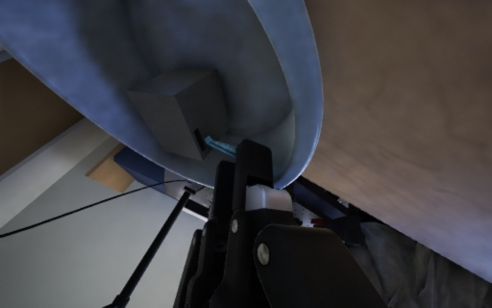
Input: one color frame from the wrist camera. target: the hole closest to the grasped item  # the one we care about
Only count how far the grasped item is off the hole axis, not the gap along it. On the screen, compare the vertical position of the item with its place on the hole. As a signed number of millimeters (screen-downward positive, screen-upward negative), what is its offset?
-1.7 mm
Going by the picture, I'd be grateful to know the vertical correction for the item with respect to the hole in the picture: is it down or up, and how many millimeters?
Down, 1.7 mm
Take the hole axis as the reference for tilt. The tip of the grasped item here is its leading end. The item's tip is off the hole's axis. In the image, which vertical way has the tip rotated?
Up
